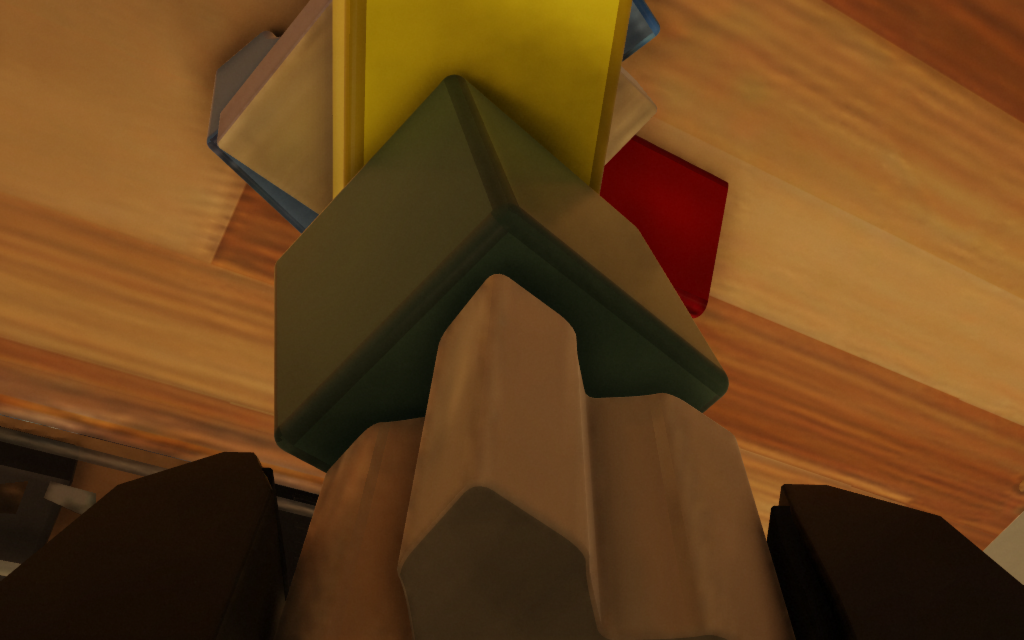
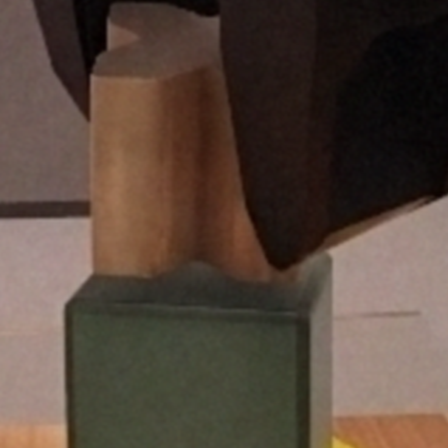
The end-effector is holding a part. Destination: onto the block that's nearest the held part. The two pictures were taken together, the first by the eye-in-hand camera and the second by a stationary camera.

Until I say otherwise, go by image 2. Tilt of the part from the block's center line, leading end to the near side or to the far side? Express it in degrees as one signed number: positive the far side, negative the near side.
13.8
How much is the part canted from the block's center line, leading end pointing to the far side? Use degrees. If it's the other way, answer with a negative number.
13.8
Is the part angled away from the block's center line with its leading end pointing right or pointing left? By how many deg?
1.7° left
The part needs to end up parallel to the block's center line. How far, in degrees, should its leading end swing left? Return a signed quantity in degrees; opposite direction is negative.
-1.7
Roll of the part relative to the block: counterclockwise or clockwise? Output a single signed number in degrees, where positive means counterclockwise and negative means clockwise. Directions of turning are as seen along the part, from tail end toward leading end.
6.9
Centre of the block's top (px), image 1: [512, 419]
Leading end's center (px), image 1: [525, 458]
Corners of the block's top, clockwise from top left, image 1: [507, 205], [741, 391], [516, 580], [266, 450]
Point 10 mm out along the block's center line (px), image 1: [536, 502]
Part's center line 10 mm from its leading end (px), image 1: [523, 541]
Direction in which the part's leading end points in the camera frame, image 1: [0.03, -0.47, 0.88]
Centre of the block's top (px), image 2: [204, 272]
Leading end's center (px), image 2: [201, 230]
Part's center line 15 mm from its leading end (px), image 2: [204, 118]
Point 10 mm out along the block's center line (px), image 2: [203, 193]
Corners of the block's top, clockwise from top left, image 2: [115, 237], [333, 247], [310, 314], [60, 300]
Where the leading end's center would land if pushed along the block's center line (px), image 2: [201, 272]
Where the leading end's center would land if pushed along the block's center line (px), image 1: [513, 417]
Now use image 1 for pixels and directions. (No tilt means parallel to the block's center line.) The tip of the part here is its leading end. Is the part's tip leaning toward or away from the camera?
It's leaning away from the camera.
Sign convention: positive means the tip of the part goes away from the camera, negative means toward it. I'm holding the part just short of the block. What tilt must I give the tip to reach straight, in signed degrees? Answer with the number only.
-9.1
